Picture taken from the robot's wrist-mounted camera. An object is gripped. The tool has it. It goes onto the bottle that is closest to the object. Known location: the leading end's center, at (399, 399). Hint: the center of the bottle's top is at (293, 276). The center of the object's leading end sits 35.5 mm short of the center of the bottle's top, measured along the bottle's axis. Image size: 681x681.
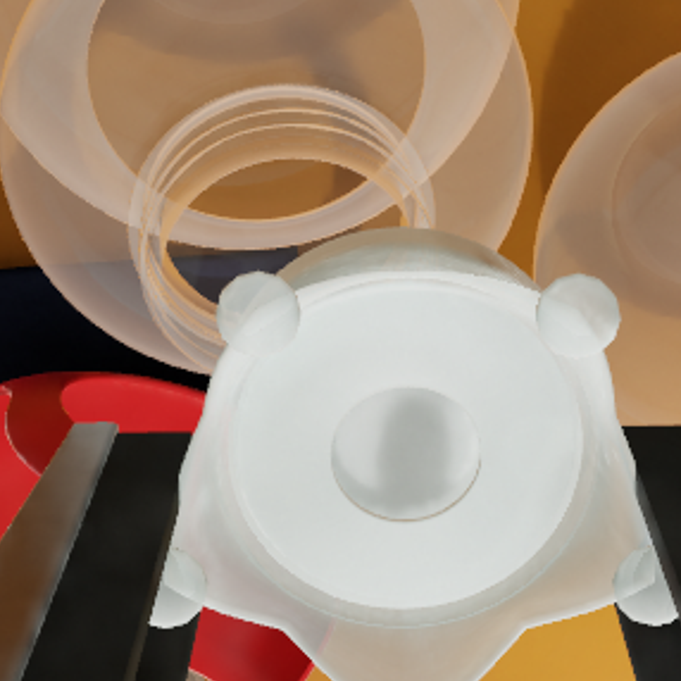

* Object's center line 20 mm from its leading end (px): (409, 476)
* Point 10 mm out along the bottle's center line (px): (300, 318)
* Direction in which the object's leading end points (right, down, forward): [-0.05, -0.35, 0.94]
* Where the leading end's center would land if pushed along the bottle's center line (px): (360, 235)
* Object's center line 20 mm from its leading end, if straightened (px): (427, 518)
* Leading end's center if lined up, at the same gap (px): (321, 445)
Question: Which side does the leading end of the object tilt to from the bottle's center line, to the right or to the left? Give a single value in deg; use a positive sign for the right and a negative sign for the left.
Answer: 3
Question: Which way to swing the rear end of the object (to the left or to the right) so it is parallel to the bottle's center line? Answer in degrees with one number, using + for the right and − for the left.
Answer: 3
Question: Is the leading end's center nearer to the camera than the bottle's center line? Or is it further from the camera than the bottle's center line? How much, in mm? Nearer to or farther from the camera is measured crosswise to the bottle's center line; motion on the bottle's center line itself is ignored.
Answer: 4 mm nearer
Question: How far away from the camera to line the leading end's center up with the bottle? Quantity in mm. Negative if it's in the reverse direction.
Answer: 4
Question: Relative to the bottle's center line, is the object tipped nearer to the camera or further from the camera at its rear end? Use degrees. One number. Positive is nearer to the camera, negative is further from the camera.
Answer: 15
